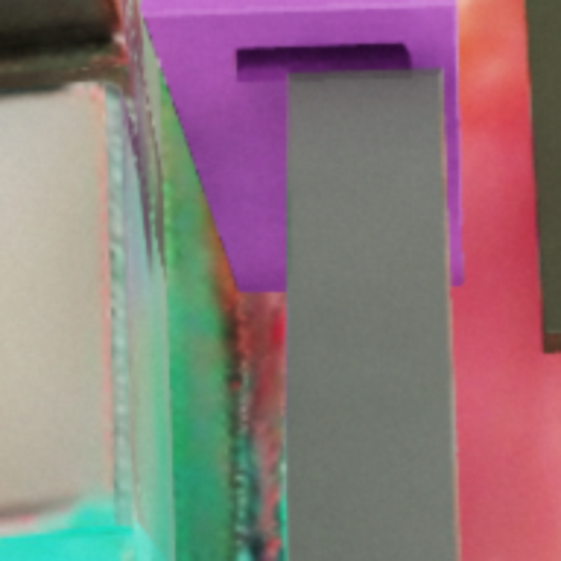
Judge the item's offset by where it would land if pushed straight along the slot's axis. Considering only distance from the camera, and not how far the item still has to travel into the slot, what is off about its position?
It is too far from the camera
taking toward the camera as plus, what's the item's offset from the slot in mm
-1 mm
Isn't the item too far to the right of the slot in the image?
Yes
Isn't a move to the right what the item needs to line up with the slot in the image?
No
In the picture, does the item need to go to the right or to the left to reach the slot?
It needs to go to the left.
